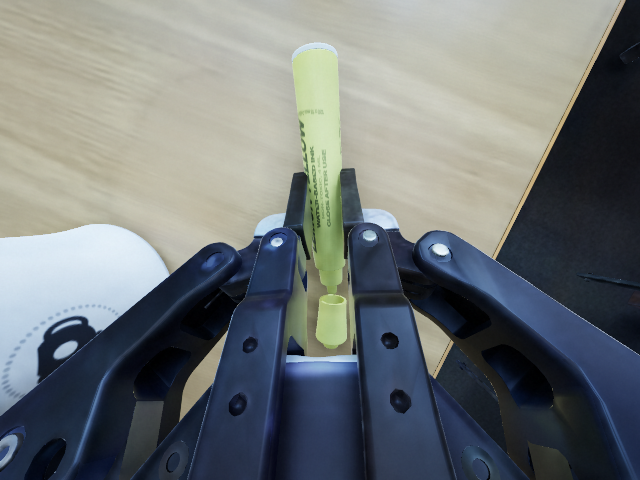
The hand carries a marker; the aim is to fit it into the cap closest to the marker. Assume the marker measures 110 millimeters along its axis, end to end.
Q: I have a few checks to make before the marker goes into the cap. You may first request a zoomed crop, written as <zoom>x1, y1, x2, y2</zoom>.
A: <zoom>280, 240, 380, 340</zoom>
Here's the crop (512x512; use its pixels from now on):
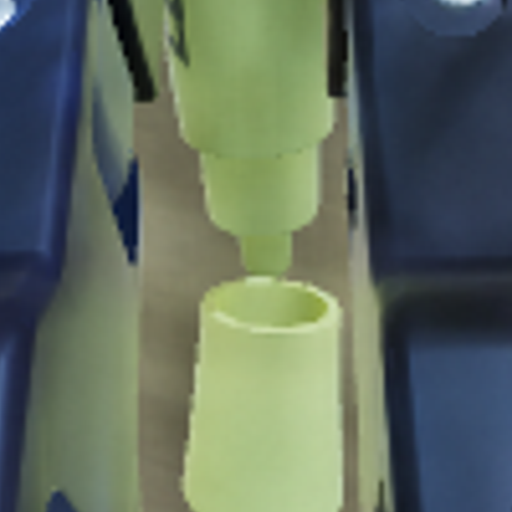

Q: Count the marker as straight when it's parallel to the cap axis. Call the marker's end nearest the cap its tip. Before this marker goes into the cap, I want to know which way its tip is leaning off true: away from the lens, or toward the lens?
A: Away from the lens

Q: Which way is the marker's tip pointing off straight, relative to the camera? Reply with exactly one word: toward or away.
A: away

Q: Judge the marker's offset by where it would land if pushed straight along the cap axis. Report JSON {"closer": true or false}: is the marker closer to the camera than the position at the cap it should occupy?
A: {"closer": true}

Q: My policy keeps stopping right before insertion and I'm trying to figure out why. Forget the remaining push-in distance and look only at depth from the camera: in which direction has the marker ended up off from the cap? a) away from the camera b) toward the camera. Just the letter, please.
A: b

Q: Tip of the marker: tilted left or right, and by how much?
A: Right by 6°
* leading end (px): [268, 280]
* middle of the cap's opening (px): [270, 303]
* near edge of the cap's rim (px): [269, 327]
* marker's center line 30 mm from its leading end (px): [249, 29]
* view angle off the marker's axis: 56°
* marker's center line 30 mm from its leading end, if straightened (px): [280, 14]
